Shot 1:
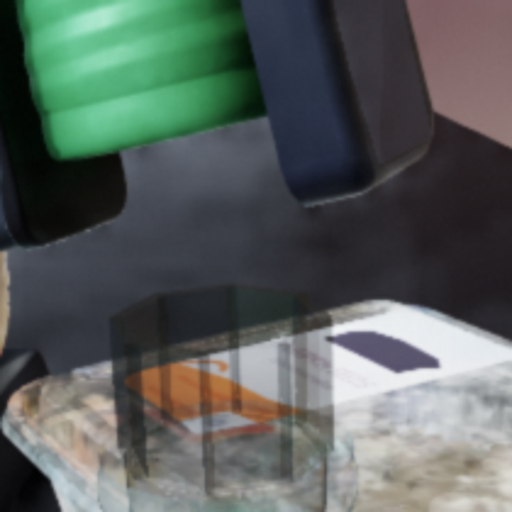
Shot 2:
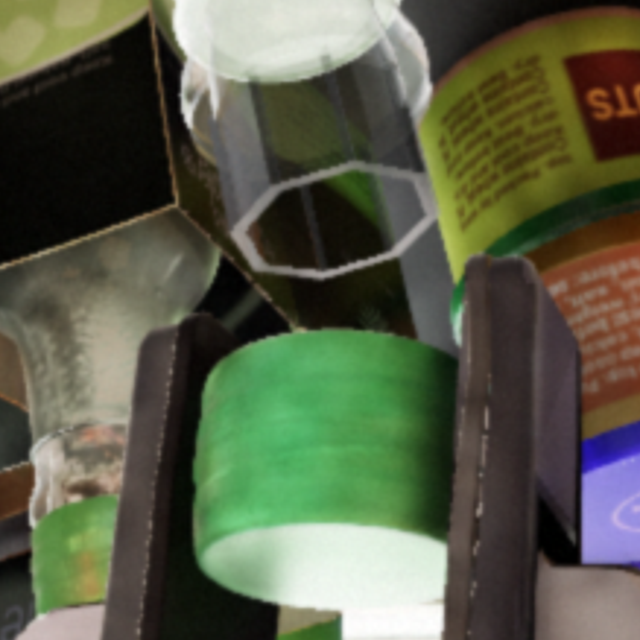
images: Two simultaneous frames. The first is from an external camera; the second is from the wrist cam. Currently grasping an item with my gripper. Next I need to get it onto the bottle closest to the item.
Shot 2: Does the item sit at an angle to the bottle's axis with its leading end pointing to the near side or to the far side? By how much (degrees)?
Far side, 2°
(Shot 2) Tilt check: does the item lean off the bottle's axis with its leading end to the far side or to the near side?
Far side
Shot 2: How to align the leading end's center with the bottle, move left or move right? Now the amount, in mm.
Right, 2.7 mm
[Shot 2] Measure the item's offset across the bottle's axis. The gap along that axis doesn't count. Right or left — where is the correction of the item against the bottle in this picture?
Right
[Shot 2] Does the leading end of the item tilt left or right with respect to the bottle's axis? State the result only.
Right
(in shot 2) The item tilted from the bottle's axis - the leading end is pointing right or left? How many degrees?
Right, 13°
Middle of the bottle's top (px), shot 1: (218, 316)
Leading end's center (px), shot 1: (186, 132)
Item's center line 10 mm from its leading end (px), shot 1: (163, 22)
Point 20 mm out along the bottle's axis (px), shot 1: (207, 104)
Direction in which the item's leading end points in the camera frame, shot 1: [0.22, 0.95, 0.21]
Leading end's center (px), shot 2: (344, 387)
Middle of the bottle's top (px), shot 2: (336, 223)
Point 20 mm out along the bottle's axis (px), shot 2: (378, 407)
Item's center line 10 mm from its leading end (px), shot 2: (341, 489)
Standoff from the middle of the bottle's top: 17.3 mm
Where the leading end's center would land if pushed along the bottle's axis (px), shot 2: (310, 230)
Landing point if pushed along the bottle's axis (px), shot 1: (196, 312)
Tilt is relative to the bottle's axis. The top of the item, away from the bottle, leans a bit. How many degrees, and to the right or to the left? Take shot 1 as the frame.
9° to the left
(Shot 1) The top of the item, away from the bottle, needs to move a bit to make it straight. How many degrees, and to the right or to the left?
9° to the right
